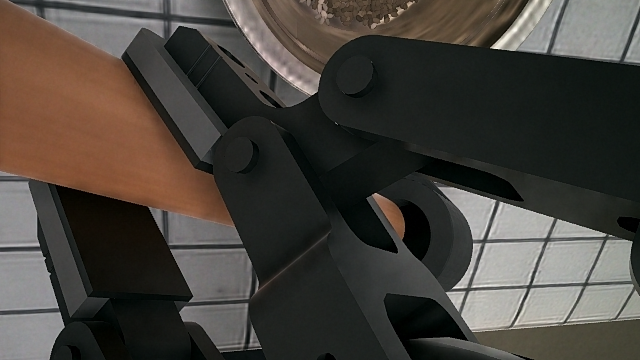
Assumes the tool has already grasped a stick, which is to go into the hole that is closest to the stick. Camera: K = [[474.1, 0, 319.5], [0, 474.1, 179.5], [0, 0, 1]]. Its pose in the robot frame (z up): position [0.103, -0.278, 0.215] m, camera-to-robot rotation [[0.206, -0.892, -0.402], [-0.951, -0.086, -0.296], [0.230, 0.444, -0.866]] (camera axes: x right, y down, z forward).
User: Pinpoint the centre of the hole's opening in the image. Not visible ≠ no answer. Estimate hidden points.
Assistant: [393, 235]
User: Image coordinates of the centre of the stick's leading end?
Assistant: [376, 228]
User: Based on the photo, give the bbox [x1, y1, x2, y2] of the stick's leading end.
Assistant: [349, 198, 406, 260]
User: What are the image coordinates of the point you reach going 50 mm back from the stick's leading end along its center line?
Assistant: [313, 205]
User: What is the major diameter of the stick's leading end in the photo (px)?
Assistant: 62 px
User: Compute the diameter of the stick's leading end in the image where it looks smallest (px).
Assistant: 56 px
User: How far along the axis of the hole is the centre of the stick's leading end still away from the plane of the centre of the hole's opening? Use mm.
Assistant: 0.6 mm
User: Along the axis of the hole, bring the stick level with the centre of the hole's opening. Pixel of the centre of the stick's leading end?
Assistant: [377, 229]
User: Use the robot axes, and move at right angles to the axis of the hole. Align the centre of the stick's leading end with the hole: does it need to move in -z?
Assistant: no
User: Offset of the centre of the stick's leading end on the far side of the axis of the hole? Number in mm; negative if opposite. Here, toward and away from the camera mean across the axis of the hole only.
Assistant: 8.0
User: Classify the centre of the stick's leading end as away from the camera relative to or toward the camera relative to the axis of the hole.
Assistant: away
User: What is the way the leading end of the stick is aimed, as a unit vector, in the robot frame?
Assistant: [-0.44, -0.75, -0.49]
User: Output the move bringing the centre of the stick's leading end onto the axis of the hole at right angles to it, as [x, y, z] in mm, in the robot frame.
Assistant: [1.1, -4.8, 6.3]
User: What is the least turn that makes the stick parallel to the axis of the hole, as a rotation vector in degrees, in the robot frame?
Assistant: [0, 0, 0]
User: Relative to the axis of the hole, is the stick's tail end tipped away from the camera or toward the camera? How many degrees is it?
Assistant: 0°
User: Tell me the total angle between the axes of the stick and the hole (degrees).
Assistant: 0°
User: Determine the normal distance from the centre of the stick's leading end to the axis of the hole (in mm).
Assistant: 8.0 mm
